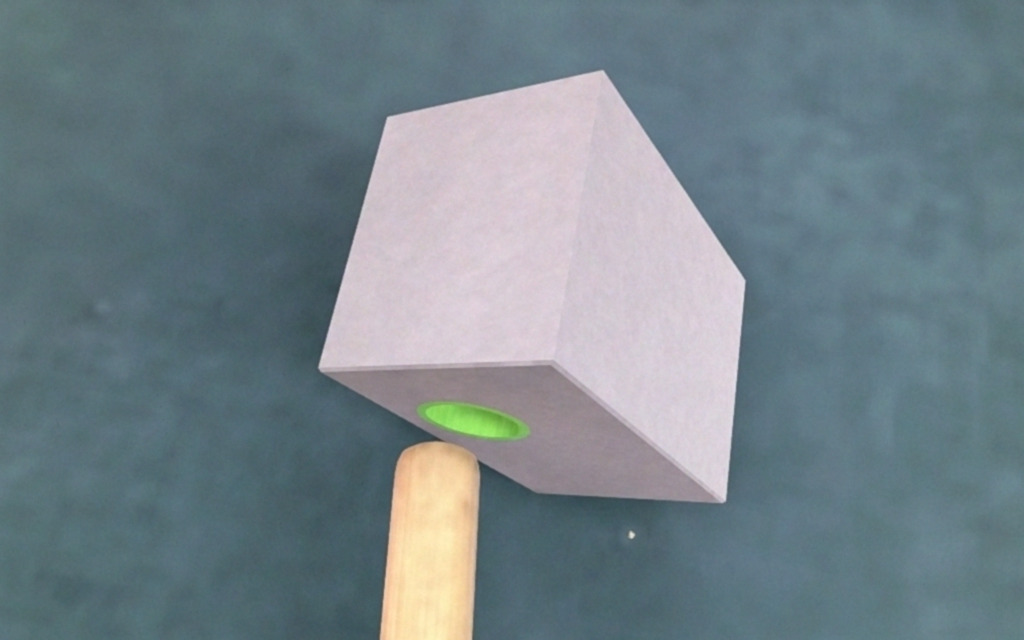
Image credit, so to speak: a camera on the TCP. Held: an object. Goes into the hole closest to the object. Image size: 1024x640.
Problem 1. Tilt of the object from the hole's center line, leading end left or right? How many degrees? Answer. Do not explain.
Left, 7°
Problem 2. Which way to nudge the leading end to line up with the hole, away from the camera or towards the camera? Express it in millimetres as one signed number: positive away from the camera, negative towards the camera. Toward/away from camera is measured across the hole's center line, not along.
0.2
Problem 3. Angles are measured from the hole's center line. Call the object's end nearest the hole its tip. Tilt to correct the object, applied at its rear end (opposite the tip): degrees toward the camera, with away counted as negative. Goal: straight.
-9°
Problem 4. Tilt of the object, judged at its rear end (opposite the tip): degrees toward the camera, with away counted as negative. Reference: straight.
9°
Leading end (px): [439, 450]
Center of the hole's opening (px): [473, 421]
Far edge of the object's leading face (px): [437, 464]
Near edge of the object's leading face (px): [441, 436]
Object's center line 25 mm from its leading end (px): [428, 586]
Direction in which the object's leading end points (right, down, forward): [0.03, -0.86, 0.50]
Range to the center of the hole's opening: 17.3 cm
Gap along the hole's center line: 6.8 mm
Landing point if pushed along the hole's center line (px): [446, 416]
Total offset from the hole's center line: 5.1 mm
